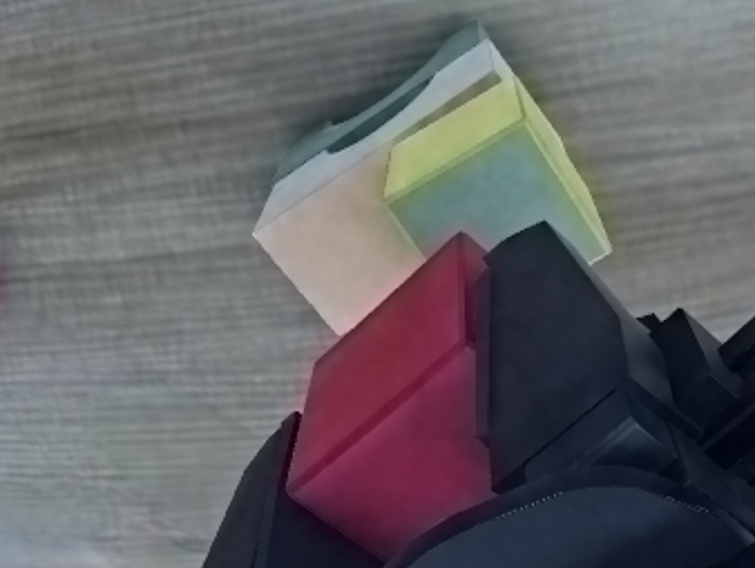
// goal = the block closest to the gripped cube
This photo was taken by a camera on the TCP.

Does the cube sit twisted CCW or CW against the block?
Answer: It sits twisted 13.7° CCW.

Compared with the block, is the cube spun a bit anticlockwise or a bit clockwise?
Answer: anticlockwise

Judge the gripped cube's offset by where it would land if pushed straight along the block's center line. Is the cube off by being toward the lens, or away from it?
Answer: Away from the lens, 5.1 mm.

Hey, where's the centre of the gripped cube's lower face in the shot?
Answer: [458, 359]

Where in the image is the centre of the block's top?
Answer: [498, 230]

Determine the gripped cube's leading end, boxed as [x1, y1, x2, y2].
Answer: [311, 225, 606, 473]

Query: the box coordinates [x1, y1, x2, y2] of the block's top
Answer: [377, 115, 615, 334]

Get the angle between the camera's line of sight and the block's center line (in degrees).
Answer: 23.7°

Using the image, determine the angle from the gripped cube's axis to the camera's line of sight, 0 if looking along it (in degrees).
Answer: 31.6°

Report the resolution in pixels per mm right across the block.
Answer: 5.9

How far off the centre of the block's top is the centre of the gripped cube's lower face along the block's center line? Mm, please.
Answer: 33.1 mm

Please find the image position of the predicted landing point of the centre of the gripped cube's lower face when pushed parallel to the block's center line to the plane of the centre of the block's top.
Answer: [455, 260]
